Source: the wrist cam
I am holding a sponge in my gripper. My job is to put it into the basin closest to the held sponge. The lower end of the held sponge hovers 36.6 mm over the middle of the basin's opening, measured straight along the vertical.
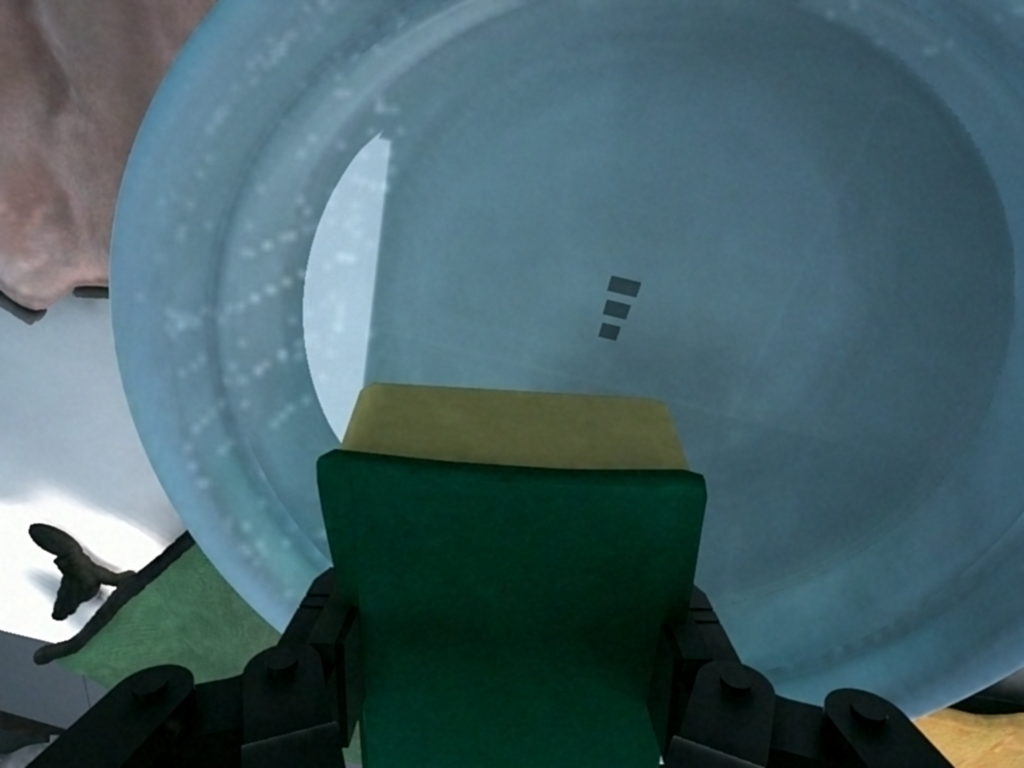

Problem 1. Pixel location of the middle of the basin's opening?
(617, 429)
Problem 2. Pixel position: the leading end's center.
(511, 562)
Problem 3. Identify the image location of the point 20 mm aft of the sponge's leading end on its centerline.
(507, 628)
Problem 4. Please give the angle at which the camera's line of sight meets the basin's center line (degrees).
36
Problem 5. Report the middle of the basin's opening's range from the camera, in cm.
17.9 cm
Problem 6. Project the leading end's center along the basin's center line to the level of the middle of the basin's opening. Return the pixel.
(527, 465)
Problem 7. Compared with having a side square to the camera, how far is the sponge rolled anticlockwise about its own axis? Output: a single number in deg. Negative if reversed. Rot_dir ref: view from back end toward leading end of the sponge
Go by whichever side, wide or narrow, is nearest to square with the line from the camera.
+1
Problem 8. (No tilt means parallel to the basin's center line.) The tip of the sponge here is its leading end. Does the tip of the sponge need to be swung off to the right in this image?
Yes.
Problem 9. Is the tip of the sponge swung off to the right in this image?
No.
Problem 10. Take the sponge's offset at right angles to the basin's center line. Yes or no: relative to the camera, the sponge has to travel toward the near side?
Yes
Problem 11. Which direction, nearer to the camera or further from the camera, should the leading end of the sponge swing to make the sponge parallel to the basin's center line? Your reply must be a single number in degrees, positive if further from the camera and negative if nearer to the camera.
-5
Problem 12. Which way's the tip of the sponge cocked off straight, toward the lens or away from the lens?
Away
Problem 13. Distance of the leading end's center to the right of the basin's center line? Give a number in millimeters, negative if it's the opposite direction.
-23.9
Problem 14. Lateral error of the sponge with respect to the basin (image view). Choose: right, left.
Left
